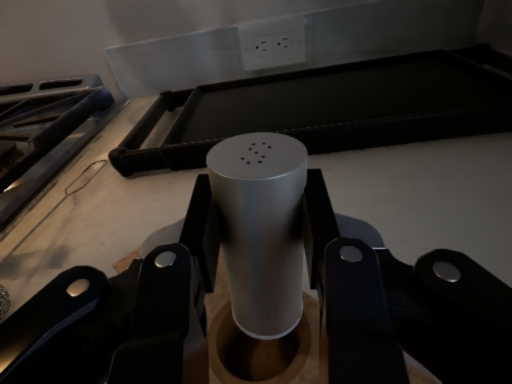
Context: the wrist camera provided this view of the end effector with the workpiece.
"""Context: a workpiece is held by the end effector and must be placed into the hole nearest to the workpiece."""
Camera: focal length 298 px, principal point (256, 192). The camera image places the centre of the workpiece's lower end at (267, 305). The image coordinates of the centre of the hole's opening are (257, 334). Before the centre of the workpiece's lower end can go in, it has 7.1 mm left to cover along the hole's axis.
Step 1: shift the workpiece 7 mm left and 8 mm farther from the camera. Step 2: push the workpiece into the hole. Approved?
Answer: No. That move goes the wrong way. Tilt the workpiece's upper end 5 degrees left, pivoting on its leading end. Shift the workpiece 7 mm left and 8 mm closer to the camera. Then guide it straight in.
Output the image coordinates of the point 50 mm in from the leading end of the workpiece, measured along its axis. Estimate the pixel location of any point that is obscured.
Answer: (261, 224)
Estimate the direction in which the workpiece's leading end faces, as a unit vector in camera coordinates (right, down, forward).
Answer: [0.06, 0.82, 0.57]
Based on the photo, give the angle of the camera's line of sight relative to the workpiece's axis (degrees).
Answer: 34 degrees
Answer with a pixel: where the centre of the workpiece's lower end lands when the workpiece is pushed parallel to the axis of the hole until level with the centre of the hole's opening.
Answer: (269, 314)
